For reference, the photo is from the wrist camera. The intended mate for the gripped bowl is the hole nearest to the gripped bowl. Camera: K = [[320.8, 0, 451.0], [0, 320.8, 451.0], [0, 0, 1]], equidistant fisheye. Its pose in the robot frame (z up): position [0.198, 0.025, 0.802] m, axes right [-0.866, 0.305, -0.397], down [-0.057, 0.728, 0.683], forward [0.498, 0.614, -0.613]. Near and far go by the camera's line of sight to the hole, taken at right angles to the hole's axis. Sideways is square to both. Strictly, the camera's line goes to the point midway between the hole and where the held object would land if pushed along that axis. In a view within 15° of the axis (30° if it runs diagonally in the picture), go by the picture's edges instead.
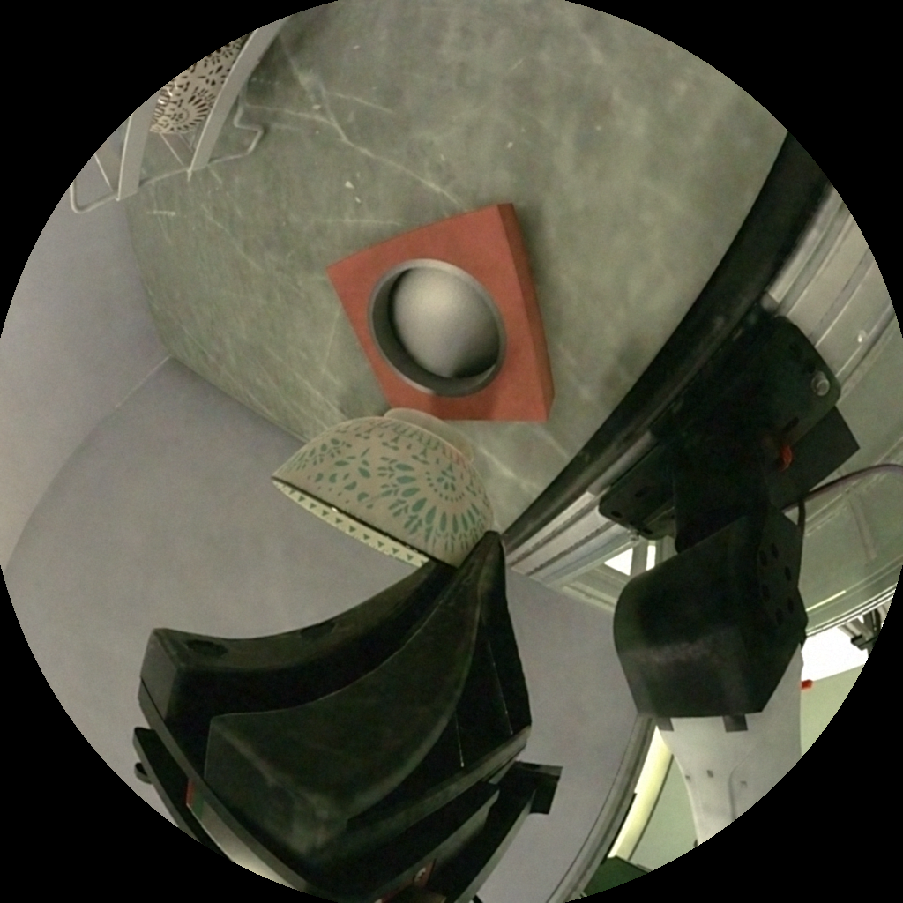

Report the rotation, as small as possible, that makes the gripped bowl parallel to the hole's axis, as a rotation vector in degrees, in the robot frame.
[13, -5, 0]

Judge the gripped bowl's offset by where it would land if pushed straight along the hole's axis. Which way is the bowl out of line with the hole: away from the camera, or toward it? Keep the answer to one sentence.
It is out of line away from the camera.

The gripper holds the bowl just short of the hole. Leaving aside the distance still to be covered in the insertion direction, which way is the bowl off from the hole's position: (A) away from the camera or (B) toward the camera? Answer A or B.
A

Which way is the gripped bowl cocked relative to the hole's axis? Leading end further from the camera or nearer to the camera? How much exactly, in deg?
Nearer, 12°

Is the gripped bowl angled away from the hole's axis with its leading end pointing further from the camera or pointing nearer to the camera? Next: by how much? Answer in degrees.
Nearer, 12°

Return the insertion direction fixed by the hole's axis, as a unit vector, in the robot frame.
[0.00, 0.00, -1.00]

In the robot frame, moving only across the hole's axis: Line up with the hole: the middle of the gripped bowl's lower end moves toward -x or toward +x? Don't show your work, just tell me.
+x

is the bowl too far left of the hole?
no

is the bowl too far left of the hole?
no

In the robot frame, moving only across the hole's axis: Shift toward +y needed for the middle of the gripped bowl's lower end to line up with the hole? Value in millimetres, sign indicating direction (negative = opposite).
-43.0
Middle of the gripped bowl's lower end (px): (428, 438)
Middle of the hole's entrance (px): (430, 334)
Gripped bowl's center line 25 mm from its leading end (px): (407, 478)
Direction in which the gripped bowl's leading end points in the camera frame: [0.39, -0.82, 0.41]
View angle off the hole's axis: 38°
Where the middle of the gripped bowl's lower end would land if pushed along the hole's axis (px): (457, 395)
